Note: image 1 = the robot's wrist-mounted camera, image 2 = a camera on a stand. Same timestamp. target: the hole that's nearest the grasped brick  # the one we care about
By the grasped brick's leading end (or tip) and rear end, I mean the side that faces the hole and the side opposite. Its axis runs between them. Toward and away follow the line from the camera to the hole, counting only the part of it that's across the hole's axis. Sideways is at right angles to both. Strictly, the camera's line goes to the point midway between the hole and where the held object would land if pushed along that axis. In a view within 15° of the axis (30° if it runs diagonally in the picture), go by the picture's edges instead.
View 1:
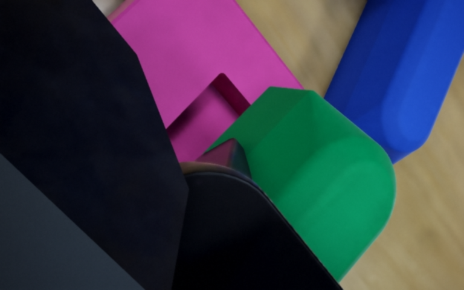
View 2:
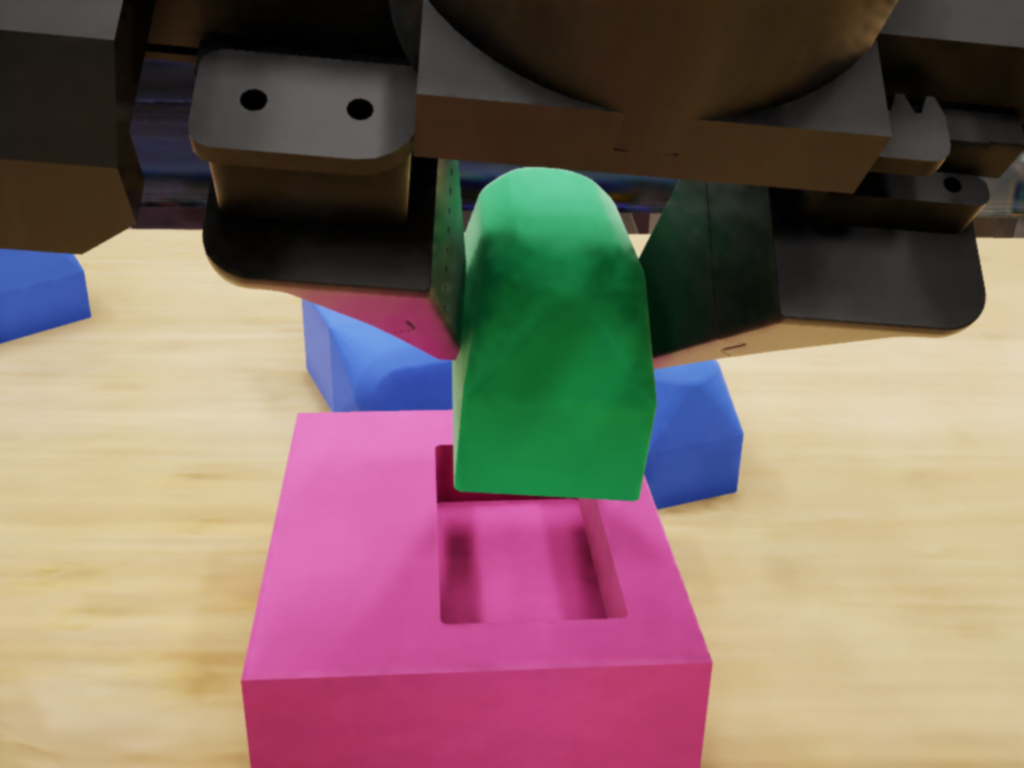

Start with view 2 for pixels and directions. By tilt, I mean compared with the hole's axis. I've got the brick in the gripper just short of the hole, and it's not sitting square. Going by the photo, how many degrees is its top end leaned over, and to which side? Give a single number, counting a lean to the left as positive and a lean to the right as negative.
-4.9°
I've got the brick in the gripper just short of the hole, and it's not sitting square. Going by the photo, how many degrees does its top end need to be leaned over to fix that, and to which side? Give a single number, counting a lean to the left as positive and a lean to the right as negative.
4.9°
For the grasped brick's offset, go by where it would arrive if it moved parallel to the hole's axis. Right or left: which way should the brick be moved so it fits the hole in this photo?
left
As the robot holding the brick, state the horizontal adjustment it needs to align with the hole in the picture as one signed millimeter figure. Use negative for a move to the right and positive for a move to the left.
+2.2 mm
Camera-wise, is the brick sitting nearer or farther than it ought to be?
nearer
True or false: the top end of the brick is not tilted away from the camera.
True
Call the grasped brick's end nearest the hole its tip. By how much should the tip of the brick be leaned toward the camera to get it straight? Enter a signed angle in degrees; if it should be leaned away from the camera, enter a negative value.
1.8°
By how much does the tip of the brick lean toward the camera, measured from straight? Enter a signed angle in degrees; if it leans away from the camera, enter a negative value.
-1.8°
